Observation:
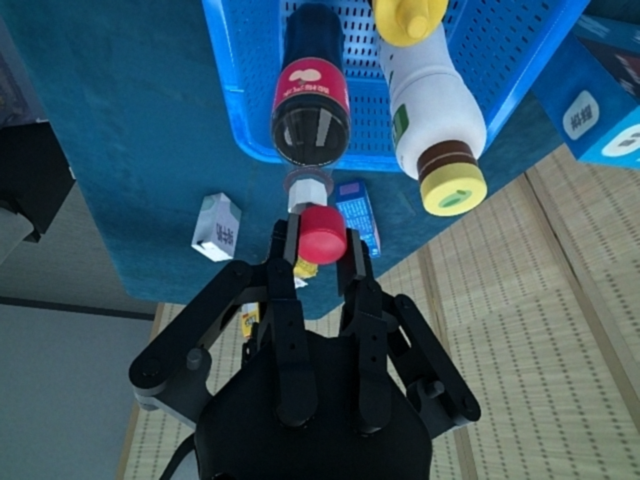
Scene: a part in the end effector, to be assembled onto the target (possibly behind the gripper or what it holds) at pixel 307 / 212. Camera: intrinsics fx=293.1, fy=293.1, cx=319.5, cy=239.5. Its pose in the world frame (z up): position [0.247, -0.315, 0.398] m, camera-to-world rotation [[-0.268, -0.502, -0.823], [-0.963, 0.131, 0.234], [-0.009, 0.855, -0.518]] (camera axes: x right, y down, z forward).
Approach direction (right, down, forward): [0.01, -0.86, 0.52]

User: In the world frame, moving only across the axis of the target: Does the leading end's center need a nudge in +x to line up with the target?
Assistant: Yes
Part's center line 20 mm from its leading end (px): (320, 248)

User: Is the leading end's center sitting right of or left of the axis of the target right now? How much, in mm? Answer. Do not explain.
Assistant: Right, 8.4 mm

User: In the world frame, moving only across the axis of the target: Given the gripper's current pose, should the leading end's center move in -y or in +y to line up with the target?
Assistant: +y
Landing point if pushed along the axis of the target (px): (320, 212)
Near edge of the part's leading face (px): (321, 205)

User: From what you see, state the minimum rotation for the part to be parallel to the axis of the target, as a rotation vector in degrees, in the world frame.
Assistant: [-4, -13, 0]
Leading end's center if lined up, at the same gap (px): (307, 225)

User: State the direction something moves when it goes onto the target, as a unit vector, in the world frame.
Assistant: [0.00, 0.00, -1.00]
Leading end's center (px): (320, 224)
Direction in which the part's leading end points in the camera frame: [0.00, -0.70, 0.71]
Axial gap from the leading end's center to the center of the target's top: 9.8 mm

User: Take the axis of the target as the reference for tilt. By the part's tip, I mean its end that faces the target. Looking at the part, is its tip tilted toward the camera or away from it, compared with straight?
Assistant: away

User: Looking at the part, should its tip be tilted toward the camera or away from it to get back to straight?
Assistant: toward
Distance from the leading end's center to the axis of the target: 8.4 mm
